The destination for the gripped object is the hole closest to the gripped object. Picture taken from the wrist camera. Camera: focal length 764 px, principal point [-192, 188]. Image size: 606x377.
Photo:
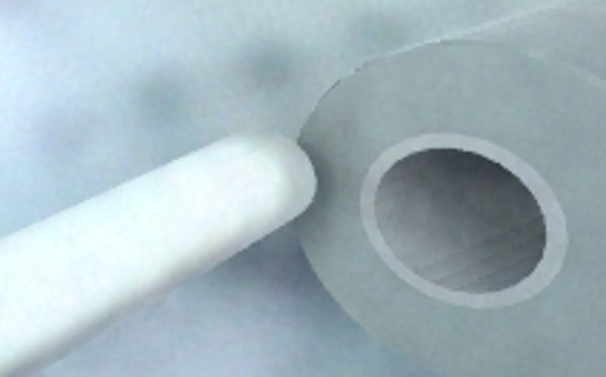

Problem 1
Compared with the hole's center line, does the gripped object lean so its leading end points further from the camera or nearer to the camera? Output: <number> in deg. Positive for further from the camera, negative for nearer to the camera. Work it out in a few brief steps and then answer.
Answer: If it were straight, the gripped object would be seen about 42° from end-on
It's seen about 42° from end-on
Its rear end leans 42 - 42 = 0°
Answer: 0
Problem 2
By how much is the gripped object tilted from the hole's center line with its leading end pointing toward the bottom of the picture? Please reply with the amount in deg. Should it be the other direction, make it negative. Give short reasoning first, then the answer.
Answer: Leading end at [274, 169]
30 mm back along its center line: [50, 289]
If it were straight, that would be at [31, 252]
The difference has a component of 41.4 px toward the bottom of the picture
At about 11.31 px/mm, that's 41.4 / 11.31 = 3.7 mm
Its rear end leans asin(3.7 / 30) = 7° that way, so its leading end points toward the top of the picture
Answer: -7
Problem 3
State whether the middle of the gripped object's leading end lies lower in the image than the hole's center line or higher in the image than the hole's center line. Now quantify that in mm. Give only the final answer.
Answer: 10.2 mm higher
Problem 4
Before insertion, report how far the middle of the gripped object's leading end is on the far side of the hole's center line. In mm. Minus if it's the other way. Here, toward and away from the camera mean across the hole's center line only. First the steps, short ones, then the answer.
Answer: Leading end at [274, 169], hole at [452, 220]
Gap along the axis ≈ 4.1 mm
Pushed straight in, it lands at [303, 159]
Its miss has a component of 99.5 px further from the camera
Scale that way ≈ 9.79 px/mm
Offset = 99.5 / 9.79 = 10.2 mm
Answer: 10.2
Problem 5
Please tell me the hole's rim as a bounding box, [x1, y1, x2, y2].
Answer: [373, 147, 547, 293]
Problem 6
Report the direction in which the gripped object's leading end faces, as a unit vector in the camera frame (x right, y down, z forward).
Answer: [0.87, -0.37, 0.33]
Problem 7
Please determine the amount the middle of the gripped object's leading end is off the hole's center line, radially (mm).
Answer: 14.4
